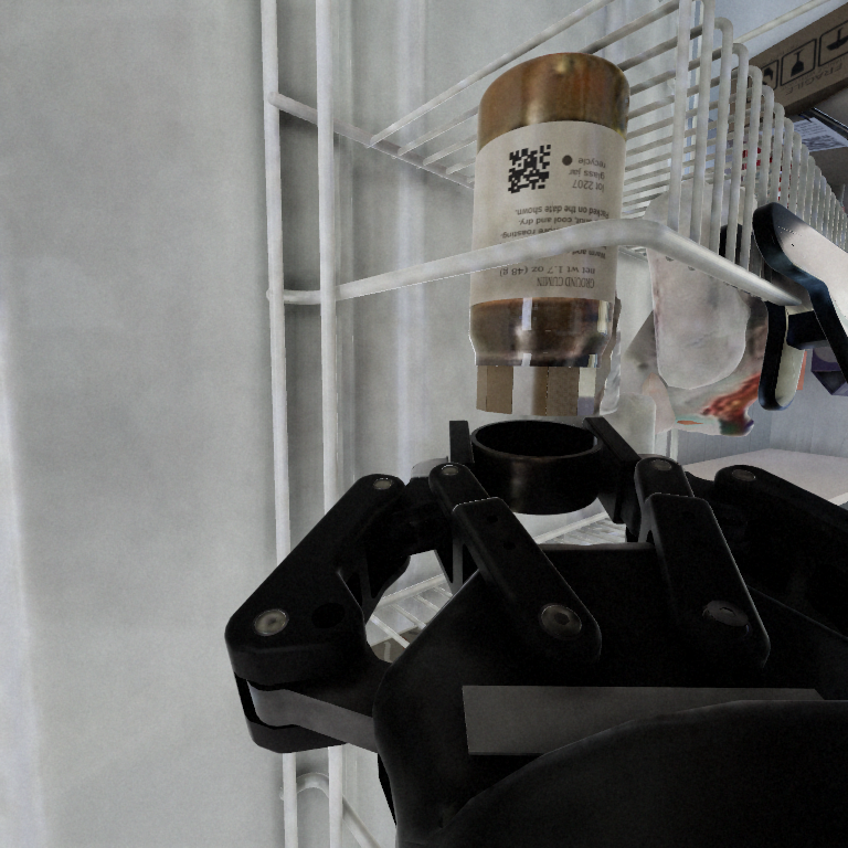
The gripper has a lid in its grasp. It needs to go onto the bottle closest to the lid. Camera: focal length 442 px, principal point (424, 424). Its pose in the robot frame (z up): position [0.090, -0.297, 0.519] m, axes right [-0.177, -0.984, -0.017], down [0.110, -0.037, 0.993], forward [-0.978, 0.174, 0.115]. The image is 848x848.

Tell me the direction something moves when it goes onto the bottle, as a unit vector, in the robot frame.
[0.00, 0.00, -1.00]
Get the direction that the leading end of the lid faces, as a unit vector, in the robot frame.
[0.17, 0.02, -0.99]
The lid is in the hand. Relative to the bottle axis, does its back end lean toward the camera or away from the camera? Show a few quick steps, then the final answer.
Leading end at (534, 436)
10 mm back along its center line: (533, 463)
If it were straight, that would be at (533, 465)
The difference has a component of 0.9 px away from the camera
At about 0.57 px/mm, that's 0.9 / 0.57 = 1.6 mm
Its back end leans asin(1.6 / 10) = 9° that way, so its leading end points toward the camera
Answer: away
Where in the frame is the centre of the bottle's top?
(533, 410)
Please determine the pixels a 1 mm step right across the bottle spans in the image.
3.0
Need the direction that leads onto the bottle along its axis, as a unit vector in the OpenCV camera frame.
[0.02, -0.99, -0.12]
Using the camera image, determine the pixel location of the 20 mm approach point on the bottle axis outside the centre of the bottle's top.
(531, 468)
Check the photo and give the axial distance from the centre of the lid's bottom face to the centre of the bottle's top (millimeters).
8.8
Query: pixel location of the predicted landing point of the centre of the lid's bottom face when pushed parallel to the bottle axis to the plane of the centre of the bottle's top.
(535, 410)
